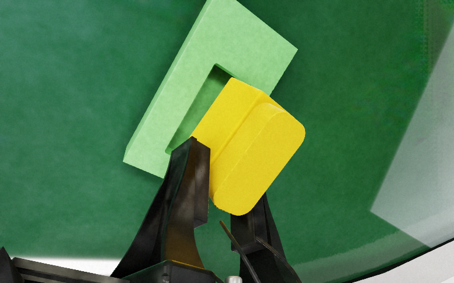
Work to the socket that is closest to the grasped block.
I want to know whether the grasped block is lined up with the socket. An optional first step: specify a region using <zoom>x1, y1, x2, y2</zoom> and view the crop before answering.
<zoom>120, 10, 350, 240</zoom>
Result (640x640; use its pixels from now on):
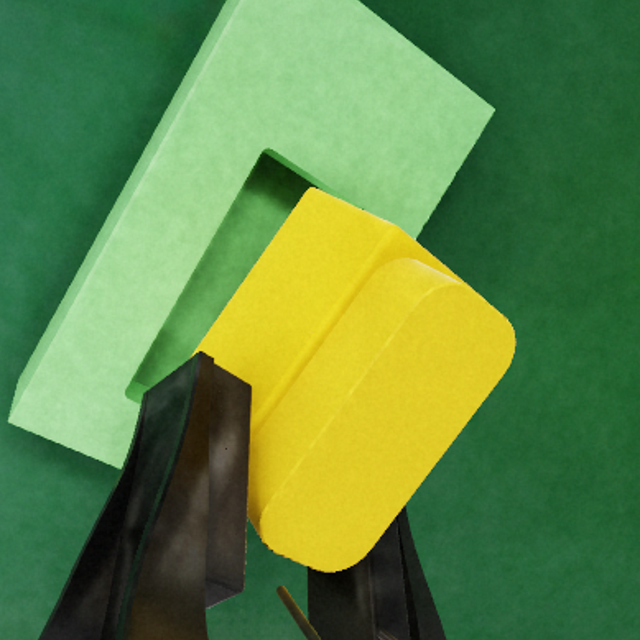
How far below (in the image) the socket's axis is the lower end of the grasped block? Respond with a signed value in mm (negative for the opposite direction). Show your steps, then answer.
Leading end at (280, 330), socket at (256, 309)
Gap along the axis ≈ 4.4 mm
Pushed straight in, it lands at (275, 325)
Its miss has a component of 17.7 px down in the image
Scale that way ≈ 3.94 px/mm
Offset = 17.7 / 3.94 = 4.5 mm
Final answer: 4.5
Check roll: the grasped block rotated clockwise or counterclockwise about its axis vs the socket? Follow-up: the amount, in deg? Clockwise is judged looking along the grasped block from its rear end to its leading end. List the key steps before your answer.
Across its leading end, its midline runs from (206, 434) to (357, 222)
Matched to the socket, that would run from (214, 438) to (349, 216)
So it's rolled about 5° clockwise
Final answer: clockwise, 5 degrees
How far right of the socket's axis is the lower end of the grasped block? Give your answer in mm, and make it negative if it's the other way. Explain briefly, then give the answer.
Leading end at (280, 330), socket at (256, 309)
Gap along the axis ≈ 4.4 mm
Pushed straight in, it lands at (275, 325)
Its miss has a component of 19.3 px right
Scale that way ≈ 3.99 px/mm
Offset = 19.3 / 3.99 = 4.8 mm
Final answer: 4.8
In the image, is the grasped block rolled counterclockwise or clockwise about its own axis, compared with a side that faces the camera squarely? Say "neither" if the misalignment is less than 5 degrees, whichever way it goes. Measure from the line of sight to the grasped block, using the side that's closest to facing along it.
counterclockwise
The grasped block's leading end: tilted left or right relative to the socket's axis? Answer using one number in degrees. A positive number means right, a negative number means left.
-7
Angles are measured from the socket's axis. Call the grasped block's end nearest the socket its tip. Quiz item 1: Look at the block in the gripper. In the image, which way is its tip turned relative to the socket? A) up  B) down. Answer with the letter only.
A
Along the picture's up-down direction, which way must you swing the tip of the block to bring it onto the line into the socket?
Downward
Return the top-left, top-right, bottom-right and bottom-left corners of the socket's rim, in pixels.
(265, 145), (387, 225), (248, 454), (121, 396)
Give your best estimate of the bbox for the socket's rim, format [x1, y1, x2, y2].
[121, 145, 387, 454]
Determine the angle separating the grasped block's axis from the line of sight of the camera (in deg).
30 degrees
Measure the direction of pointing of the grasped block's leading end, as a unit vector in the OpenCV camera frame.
[-0.39, -0.39, 0.83]
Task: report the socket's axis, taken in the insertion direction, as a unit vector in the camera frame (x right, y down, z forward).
[-0.27, -0.31, 0.91]
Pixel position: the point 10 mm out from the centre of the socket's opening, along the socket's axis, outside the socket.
(265, 319)
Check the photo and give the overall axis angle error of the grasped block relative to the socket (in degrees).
10 degrees
